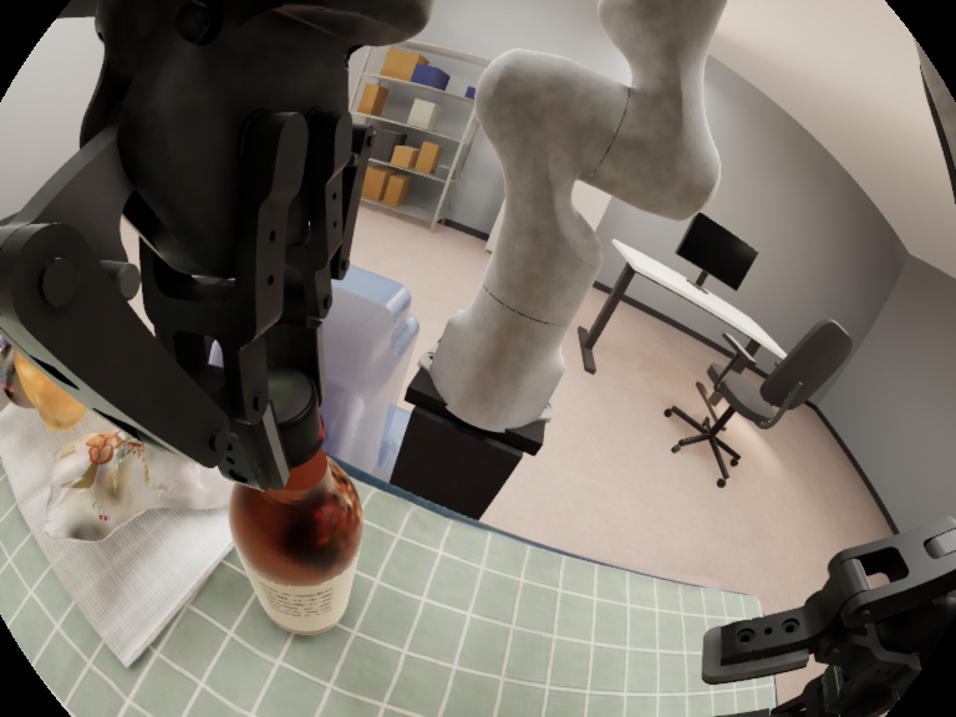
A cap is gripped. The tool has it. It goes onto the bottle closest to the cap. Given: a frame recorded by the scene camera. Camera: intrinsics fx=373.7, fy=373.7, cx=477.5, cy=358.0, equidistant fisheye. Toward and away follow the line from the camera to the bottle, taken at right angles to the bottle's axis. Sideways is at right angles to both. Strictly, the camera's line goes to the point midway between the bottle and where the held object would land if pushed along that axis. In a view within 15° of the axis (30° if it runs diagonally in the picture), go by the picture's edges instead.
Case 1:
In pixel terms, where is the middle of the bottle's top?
(293, 461)
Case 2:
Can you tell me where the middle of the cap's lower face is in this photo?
(281, 433)
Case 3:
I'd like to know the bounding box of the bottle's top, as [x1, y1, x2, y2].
[259, 434, 327, 490]
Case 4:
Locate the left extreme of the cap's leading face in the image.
(238, 435)
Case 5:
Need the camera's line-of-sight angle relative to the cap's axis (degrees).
40 deg
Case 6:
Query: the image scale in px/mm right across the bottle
2.6
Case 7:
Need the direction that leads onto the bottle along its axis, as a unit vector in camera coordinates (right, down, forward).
[-0.34, 0.78, 0.52]
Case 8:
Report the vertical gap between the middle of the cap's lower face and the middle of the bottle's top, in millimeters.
8 mm
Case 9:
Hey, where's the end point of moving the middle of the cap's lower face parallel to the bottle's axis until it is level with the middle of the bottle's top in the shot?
(281, 445)
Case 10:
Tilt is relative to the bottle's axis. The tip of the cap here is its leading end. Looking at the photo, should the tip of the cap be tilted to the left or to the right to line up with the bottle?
To the left.
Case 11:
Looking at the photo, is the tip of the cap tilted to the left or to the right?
To the right.
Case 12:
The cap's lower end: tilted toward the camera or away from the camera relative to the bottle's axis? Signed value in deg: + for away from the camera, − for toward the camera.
+2
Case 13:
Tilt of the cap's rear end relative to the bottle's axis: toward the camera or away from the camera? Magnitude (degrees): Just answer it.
Toward, 2 deg
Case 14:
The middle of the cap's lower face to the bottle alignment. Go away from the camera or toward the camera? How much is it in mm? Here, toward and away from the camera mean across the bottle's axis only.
Toward, 7 mm
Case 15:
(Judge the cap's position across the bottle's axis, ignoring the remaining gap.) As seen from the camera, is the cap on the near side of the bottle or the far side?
far
